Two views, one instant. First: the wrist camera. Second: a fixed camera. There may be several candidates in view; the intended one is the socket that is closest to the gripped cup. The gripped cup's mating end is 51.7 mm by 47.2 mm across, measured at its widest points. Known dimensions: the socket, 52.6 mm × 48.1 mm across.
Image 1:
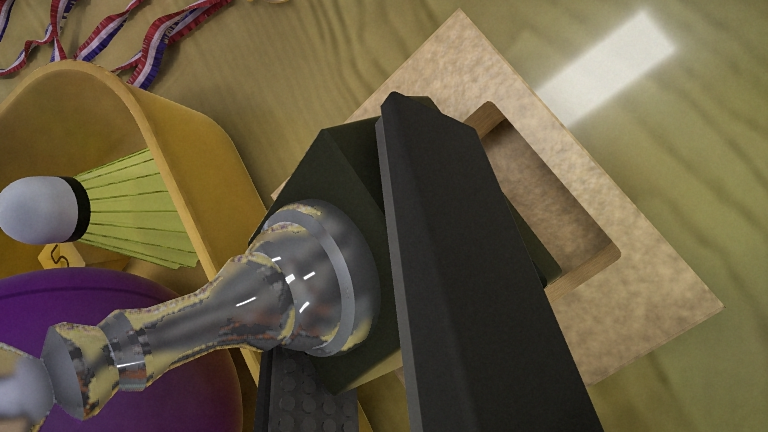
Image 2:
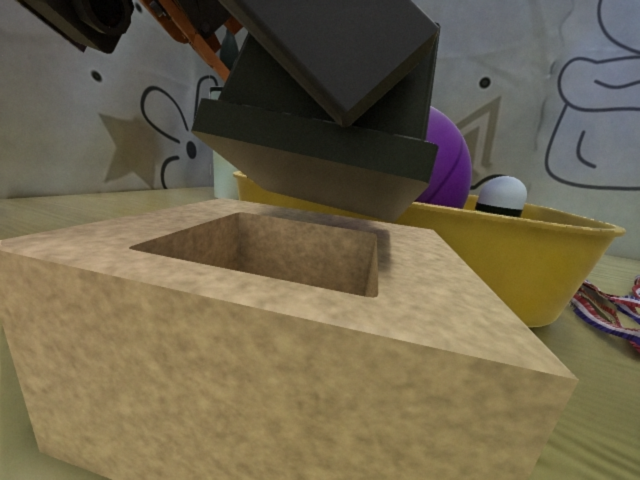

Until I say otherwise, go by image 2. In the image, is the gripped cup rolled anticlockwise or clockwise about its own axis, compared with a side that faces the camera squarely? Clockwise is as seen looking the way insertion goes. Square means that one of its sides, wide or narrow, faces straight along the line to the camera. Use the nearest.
Clockwise
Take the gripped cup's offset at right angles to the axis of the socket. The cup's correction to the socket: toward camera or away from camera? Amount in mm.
Toward camera, 6 mm.
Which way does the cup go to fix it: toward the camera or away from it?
Toward the camera, 6 mm.
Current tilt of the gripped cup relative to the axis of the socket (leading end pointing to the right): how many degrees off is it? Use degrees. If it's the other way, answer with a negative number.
-11
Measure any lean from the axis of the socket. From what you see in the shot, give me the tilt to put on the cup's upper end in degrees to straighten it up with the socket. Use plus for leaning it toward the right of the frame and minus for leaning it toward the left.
-11°
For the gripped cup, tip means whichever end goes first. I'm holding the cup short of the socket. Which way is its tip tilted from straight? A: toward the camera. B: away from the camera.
A
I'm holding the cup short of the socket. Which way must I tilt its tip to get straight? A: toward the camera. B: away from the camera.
B
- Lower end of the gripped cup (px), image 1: (428, 234)
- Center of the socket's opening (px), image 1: (481, 230)
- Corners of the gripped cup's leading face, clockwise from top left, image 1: (426, 92), (565, 273), (431, 359), (334, 207)
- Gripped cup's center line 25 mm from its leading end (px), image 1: (360, 260)
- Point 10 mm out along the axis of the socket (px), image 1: (473, 233)
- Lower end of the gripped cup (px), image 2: (317, 188)
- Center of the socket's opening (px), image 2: (282, 239)
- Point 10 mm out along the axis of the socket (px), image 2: (285, 203)
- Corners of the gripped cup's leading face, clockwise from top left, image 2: (187, 129), (431, 183), (393, 222), (264, 190)
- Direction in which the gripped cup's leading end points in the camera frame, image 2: [-0.27, 0.96, -0.05]
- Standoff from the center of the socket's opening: 14 mm
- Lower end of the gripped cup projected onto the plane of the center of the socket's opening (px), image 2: (312, 235)
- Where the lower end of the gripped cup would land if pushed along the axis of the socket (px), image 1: (443, 229)
